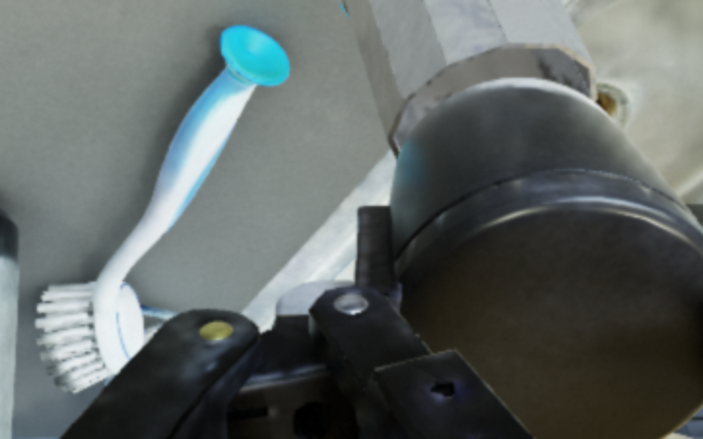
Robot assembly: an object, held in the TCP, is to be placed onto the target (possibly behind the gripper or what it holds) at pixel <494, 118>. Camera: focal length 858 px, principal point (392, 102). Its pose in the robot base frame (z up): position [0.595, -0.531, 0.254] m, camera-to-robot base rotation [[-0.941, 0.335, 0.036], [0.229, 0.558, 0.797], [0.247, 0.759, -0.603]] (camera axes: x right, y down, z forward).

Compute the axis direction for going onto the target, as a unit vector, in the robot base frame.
[0.00, 0.00, -1.00]
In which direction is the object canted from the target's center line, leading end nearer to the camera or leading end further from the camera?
further
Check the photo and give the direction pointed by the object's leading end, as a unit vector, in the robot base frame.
[-0.10, 0.45, -0.89]
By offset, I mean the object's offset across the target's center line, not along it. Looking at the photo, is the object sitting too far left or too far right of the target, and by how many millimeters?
Too far left, 2.1 mm
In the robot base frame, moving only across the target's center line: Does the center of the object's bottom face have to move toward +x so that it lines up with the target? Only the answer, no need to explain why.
no
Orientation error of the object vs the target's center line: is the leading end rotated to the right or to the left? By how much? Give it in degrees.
4° right
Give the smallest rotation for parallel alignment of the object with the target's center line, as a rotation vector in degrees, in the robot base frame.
[-27, -6, 0]
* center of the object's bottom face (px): (509, 181)
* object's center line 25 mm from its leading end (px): (528, 252)
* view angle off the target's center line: 56°
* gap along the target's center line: 15.9 mm
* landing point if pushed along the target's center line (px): (486, 124)
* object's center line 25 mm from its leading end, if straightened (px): (551, 285)
